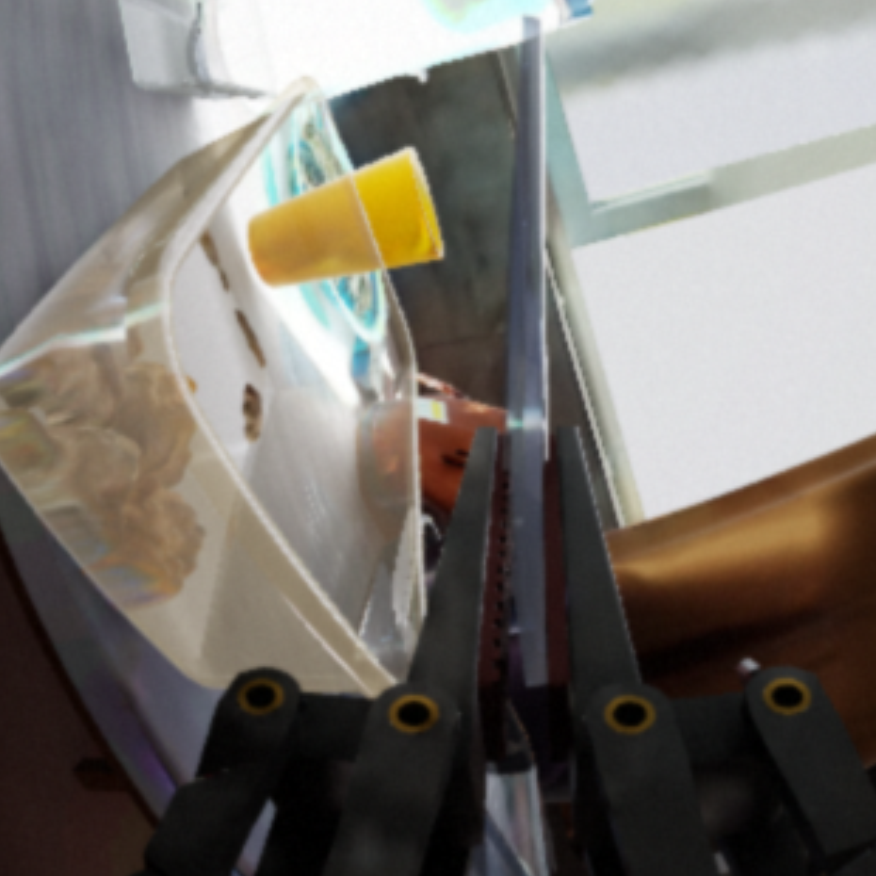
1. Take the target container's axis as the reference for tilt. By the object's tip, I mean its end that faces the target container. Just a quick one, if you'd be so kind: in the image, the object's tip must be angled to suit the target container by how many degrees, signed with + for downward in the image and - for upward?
+16°
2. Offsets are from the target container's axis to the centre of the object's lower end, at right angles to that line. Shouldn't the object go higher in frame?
Yes
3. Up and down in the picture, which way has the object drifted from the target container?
Down
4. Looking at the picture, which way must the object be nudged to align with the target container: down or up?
Up
